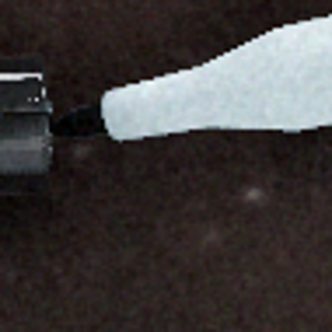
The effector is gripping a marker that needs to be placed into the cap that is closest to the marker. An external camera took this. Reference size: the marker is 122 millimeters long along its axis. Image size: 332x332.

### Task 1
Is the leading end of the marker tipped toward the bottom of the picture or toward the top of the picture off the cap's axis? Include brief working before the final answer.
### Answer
Leading end at (49, 129)
20 mm back along its center line: (284, 79)
If it were straight, that would be at (295, 115)
The difference has a component of 35.7 px toward the top of the picture
At about 12.5 px/mm, that's 35.7 / 12.5 = 2.9 mm
Its rear end leans asin(2.9 / 20) = 8° that way, so its leading end points toward the bottom of the picture
=> Down

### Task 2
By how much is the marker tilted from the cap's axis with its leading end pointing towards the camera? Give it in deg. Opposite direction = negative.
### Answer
-18

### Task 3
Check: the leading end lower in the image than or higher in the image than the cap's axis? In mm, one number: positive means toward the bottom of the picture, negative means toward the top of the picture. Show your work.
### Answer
Leading end at (49, 129), cap at (48, 123)
Gap along the axis ≈ 0.1 mm
Pushed straight in, it lands at (48, 129)
Its miss has a component of 6.4 px toward the bottom of the picture
Scale that way ≈ 12.37 px/mm
Offset = 6.4 / 12.37 = 0.5 mm
=> 0.5
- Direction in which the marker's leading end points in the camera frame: [-0.92, 0.19, 0.33]
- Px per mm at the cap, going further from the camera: 0.1
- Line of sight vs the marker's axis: 72°
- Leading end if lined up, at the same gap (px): (49, 123)
